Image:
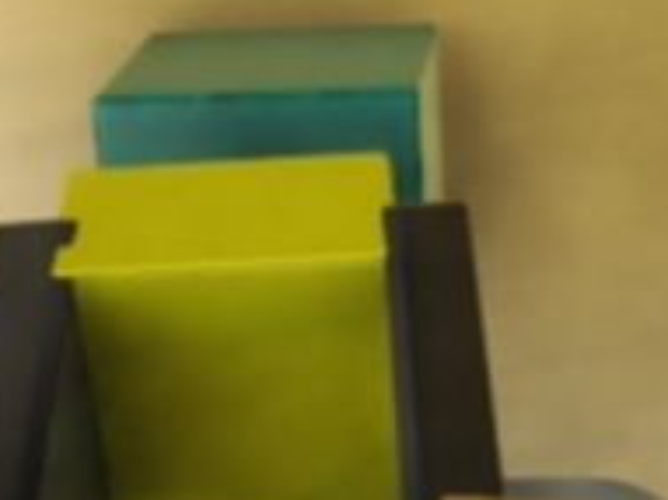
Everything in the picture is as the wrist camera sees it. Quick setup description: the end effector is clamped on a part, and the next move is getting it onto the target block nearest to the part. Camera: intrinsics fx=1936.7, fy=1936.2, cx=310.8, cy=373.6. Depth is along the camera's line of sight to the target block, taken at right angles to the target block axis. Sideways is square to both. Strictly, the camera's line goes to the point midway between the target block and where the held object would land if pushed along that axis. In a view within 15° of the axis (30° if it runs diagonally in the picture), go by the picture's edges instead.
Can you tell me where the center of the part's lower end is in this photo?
(239, 292)
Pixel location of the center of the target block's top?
(262, 242)
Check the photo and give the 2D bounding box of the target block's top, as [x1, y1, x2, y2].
[87, 86, 432, 386]
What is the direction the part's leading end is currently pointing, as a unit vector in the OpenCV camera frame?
[-0.02, -0.61, 0.79]
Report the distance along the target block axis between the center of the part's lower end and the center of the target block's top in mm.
14.2 mm
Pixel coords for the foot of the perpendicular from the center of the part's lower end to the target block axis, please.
(239, 296)
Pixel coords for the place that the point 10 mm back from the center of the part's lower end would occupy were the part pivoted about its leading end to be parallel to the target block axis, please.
(220, 336)
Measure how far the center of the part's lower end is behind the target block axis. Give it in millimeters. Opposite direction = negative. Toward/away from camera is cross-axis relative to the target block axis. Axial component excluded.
-0.3
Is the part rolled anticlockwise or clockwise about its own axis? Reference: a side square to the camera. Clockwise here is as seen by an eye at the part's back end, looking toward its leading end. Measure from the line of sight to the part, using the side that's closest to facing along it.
anticlockwise
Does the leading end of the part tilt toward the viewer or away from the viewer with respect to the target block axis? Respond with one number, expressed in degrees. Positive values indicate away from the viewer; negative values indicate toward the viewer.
-11.1
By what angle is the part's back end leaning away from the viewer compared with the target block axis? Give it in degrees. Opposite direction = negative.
11.1
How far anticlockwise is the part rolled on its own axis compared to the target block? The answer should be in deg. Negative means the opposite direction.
-1.0
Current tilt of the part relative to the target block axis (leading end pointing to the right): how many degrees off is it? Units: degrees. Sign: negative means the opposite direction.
-13.0
